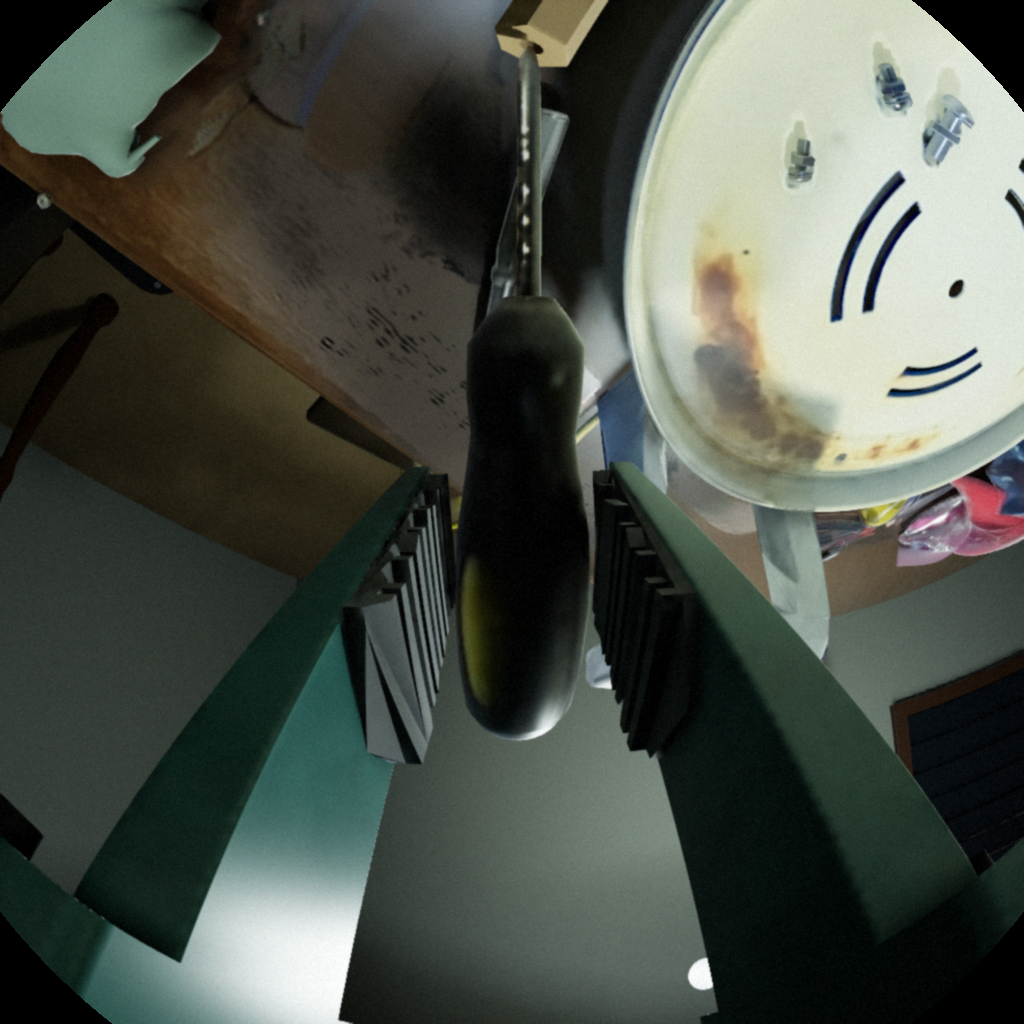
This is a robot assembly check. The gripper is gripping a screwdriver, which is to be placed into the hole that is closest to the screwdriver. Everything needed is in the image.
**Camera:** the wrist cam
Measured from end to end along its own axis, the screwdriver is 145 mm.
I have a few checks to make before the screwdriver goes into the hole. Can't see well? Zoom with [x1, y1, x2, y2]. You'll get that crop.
[420, 0, 600, 180]
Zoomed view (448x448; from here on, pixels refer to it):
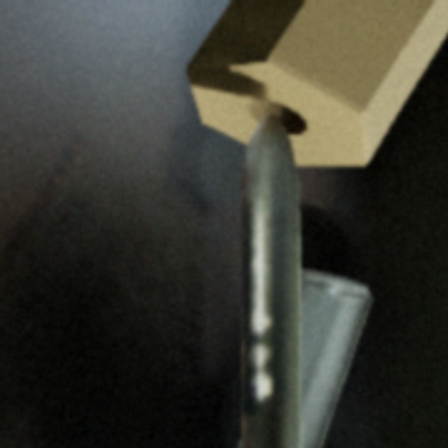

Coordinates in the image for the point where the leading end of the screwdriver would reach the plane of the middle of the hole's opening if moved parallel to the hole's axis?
(284, 95)

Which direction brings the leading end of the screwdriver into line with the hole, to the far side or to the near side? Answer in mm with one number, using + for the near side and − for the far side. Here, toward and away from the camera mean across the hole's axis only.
-3.9

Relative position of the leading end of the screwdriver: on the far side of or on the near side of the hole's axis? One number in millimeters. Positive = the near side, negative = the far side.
3.9

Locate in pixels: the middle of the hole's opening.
(277, 117)

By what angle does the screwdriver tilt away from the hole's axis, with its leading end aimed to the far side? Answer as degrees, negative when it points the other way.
12

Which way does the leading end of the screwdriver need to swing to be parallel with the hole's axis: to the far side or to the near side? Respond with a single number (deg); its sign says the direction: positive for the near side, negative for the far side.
12

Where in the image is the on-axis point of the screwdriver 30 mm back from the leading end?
(265, 430)

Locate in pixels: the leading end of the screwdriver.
(270, 117)

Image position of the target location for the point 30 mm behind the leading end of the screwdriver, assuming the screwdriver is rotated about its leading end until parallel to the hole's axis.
(104, 417)

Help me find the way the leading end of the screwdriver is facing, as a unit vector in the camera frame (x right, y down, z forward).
[0.02, -0.94, -0.35]

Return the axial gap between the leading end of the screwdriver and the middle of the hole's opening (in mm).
2.6 mm

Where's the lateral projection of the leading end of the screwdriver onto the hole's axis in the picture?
(264, 138)

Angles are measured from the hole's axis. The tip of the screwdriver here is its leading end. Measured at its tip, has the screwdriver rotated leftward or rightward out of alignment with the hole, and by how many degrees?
Leftward, 20°

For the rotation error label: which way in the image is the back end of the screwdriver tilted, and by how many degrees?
Right, 20°
